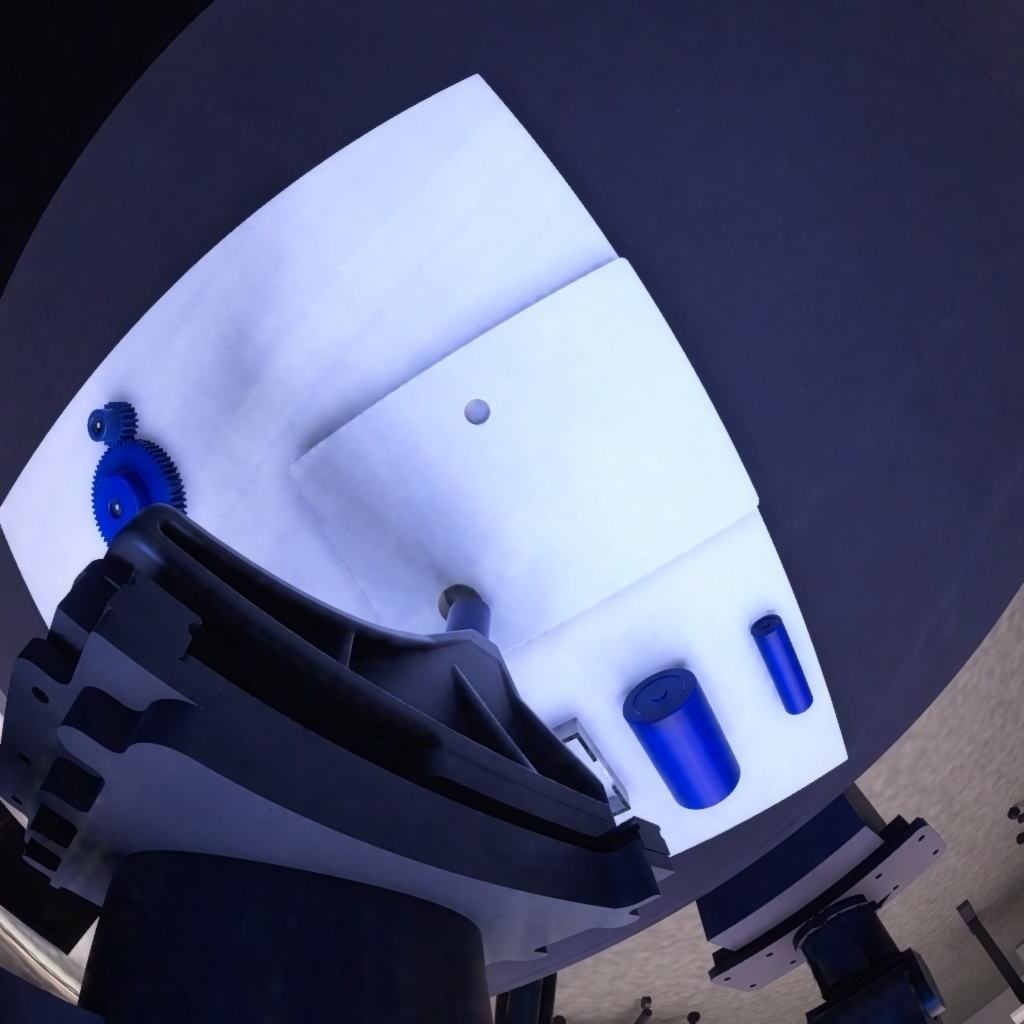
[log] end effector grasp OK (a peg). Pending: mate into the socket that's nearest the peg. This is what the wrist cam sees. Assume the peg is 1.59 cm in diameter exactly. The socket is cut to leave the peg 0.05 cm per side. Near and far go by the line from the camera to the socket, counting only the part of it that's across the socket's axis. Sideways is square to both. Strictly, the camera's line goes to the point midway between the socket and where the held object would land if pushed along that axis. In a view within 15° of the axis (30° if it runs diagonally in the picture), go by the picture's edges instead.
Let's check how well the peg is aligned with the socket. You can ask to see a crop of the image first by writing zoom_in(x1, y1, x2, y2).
zoom_in(420, 530, 550, 660)
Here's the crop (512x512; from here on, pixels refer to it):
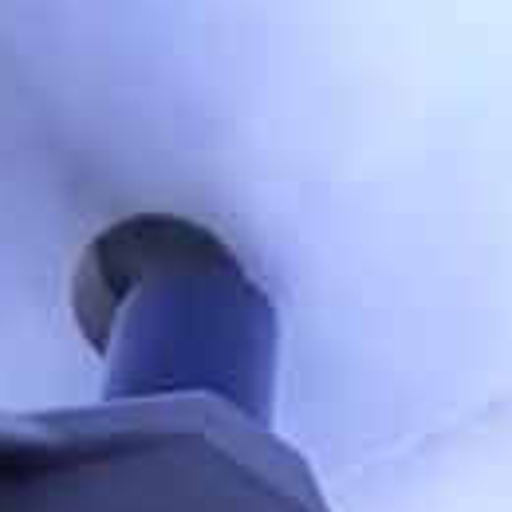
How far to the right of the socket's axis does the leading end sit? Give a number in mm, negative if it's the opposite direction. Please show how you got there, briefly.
Leading end at (197, 334), socket at (158, 298)
Gap along the axis ≈ 3.8 mm
Pushed straight in, it lands at (202, 320)
Its miss has a component of 49.1 px right
Scale that way ≈ 10.36 px/mm
Offset = 49.1 / 10.36 = 4.7 mm
=> 4.7
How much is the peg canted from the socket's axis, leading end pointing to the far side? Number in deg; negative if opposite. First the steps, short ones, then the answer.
If it were straight, the peg would be seen about 23° from end-on
It's seen about 29° from end-on
Its back end leans 29 - 23 = 6° to the far side, so its leading end points to the near side
=> -6
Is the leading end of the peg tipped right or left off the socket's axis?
Left
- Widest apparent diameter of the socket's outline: 177 px
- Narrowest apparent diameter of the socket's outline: 161 px
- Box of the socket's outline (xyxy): [71, 215, 245, 378]
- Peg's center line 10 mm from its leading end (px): (189, 388)
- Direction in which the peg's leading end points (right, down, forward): [0.00, -0.30, 0.95]
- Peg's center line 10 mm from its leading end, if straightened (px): (183, 375)
